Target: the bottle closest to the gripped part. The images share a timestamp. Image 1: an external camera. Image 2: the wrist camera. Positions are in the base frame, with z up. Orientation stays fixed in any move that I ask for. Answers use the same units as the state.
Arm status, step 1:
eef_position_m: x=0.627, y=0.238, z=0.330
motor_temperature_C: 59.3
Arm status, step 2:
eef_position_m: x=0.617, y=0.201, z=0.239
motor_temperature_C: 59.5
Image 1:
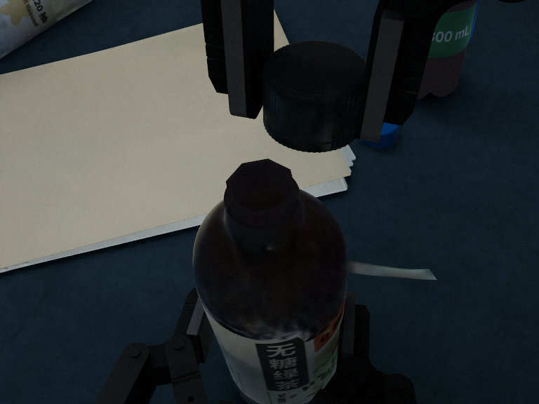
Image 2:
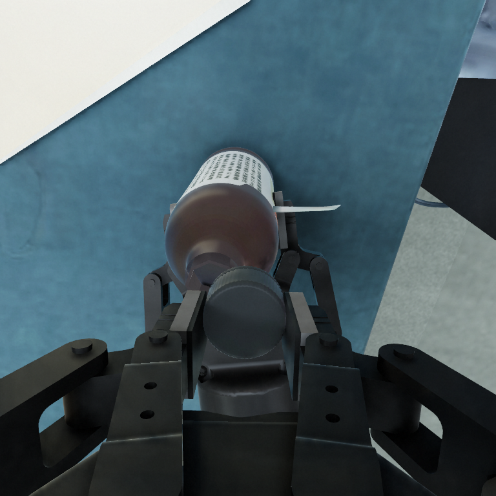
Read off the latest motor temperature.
59.5 C

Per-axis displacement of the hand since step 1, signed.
x=-0.010, y=-0.037, z=-0.091

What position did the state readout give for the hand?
x=0.617, y=0.201, z=0.239
